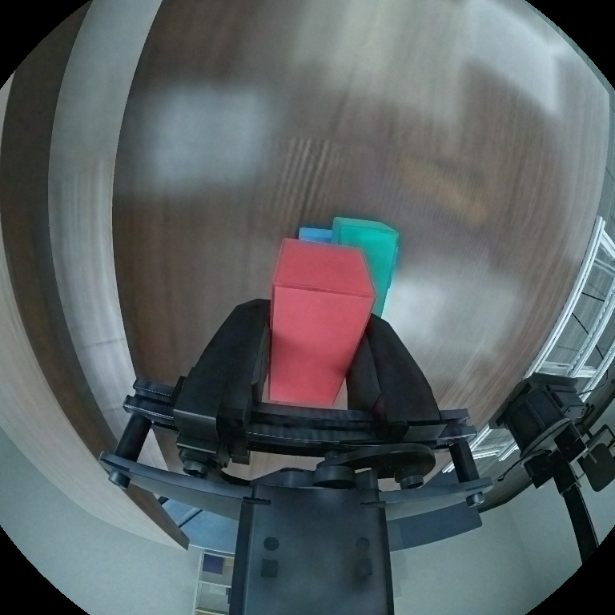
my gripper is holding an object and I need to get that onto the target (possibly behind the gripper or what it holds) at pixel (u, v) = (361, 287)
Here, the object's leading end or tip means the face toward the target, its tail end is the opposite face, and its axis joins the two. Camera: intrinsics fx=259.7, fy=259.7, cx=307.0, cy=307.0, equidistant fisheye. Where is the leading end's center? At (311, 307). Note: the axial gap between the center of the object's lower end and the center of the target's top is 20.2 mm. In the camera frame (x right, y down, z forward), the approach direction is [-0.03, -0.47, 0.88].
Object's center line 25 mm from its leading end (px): (310, 352)
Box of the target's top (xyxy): [325, 224, 400, 339]

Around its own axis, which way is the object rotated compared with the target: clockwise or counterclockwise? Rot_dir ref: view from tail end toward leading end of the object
Clockwise

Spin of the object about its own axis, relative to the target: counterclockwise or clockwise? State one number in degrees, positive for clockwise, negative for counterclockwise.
2.9

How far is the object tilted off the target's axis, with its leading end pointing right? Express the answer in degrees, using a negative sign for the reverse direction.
6.4

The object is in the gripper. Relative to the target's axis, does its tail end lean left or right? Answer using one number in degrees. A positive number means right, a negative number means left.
-6.4
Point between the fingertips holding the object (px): (311, 329)
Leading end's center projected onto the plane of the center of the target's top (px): (309, 288)
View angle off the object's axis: 39.4 deg
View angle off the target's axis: 26.9 deg
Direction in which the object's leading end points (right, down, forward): [0.03, -0.64, 0.77]
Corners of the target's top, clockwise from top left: (340, 224), (400, 232), (376, 339), (325, 336)

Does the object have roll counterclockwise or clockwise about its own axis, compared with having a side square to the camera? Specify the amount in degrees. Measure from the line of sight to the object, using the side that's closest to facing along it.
Clockwise, 7.2 deg

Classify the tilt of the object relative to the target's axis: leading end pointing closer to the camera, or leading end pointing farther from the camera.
Closer

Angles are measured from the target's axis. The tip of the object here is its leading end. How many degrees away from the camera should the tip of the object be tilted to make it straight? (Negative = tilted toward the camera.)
10.1°
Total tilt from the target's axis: 11.9 deg
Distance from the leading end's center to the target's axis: 26.0 mm
